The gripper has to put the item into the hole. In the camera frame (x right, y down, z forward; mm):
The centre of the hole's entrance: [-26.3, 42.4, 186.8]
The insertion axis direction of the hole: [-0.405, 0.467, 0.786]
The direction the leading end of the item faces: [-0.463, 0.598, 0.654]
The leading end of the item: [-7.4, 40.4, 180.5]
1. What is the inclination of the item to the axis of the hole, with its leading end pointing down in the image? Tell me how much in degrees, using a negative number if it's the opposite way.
10

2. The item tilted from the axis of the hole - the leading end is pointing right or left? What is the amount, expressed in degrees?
left, 4°

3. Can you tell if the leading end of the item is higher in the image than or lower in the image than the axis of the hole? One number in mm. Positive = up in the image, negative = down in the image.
-1.5

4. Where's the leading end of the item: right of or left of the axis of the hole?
right
